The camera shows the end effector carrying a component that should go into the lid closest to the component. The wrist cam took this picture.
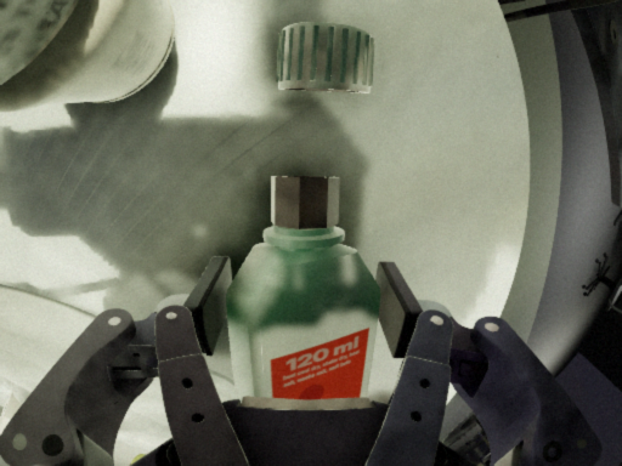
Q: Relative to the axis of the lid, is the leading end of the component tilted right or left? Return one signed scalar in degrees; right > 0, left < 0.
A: -1

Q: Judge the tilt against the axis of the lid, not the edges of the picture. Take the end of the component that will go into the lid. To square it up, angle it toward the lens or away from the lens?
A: Toward the lens

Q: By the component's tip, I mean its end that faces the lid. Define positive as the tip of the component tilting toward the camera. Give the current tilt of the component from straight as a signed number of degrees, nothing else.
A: -14
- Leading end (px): (304,176)
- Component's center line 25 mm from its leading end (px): (303,243)
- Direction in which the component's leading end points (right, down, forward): [0.03, -0.98, -0.20]
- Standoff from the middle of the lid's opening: 3.11 cm
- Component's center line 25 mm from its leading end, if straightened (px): (302,238)
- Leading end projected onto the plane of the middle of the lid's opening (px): (308,89)
